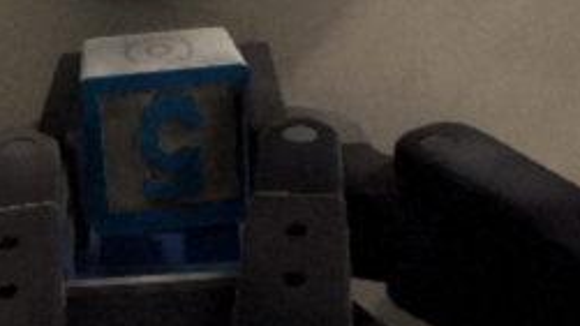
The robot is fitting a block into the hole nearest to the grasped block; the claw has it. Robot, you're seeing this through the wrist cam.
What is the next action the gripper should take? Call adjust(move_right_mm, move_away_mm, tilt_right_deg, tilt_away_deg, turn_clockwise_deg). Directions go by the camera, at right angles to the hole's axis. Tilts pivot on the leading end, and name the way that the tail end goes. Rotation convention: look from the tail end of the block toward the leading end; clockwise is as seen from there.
adjust(-0.3, 2.6, 3, -13, 4)
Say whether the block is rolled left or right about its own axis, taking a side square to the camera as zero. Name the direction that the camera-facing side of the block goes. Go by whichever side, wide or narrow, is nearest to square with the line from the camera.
right
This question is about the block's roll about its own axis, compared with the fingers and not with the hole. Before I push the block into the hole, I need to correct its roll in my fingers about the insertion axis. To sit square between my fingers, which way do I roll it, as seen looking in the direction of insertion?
Clockwise
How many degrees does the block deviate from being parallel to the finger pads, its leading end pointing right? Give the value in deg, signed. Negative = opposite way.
+1
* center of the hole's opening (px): x=168, y=212
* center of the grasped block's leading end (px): x=170, y=197
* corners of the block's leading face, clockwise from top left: x=95, y=176, x=233, y=162, x=256, y=221, x=94, y=238
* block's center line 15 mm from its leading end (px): x=163, y=124
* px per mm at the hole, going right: 5.0
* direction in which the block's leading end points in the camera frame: [0.07, 0.95, 0.30]
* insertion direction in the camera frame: [0.02, 0.87, 0.50]
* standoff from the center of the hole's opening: 5.6 mm
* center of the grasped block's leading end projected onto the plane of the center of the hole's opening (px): x=170, y=220
